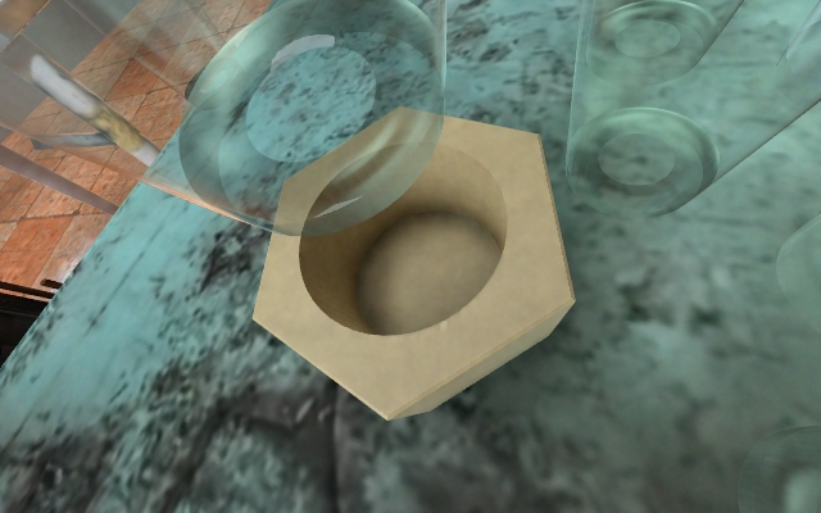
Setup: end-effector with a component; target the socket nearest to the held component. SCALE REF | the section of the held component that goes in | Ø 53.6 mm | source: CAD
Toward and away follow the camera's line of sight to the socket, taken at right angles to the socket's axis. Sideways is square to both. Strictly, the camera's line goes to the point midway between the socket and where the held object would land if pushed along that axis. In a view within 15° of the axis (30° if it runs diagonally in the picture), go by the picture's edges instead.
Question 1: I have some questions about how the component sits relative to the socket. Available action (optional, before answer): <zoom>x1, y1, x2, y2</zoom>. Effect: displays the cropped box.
<zoom>30, 0, 540, 510</zoom>
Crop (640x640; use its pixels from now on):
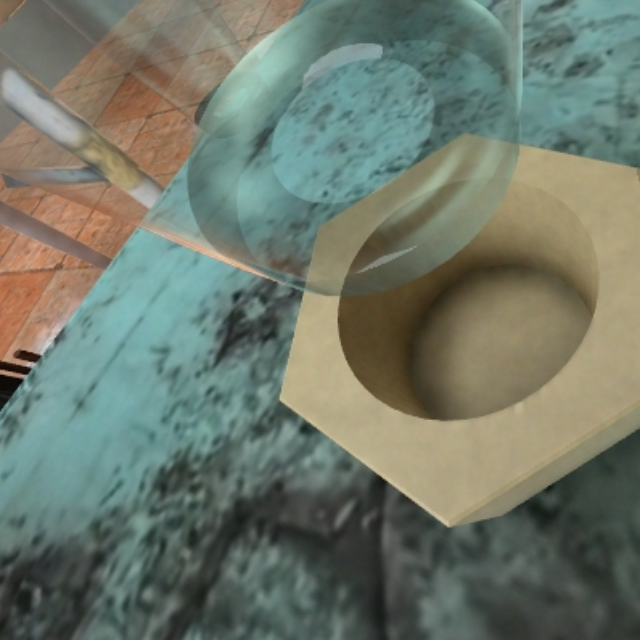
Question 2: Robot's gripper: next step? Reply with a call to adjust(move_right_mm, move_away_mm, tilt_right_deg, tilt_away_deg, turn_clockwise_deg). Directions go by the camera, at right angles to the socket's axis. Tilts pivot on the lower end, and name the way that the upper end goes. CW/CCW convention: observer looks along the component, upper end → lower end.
adjust(0.8, -4.8, 0, 7, 0)
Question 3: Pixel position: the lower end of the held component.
(369,156)
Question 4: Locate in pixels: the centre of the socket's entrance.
(457,283)
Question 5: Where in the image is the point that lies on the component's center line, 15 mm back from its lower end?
(307,61)
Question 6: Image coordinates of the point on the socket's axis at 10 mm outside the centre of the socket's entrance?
(441,258)
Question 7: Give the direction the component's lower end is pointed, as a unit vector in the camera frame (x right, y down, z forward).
[0.20, 0.30, 0.93]
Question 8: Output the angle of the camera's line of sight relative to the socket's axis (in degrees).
35.1°
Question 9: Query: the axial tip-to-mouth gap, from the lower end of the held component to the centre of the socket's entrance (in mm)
33 mm
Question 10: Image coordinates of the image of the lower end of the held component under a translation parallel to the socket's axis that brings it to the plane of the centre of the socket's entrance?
(444,270)
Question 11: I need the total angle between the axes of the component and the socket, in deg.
7.5°
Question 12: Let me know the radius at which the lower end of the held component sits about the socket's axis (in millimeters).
5 mm
